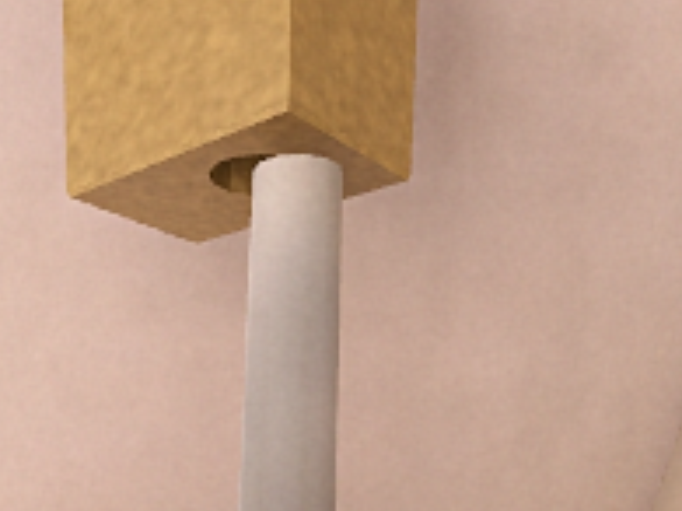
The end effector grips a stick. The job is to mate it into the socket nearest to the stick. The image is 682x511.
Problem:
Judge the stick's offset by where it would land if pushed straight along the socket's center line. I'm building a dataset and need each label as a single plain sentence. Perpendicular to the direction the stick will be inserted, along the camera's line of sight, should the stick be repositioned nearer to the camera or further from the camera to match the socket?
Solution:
It should be repositioned further from the camera.
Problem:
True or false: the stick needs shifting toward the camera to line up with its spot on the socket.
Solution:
False
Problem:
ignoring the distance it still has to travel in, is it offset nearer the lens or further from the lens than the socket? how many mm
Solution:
nearer the lens, 9 mm
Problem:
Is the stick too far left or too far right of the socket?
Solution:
right
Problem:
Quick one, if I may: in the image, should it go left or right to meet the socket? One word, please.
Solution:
left
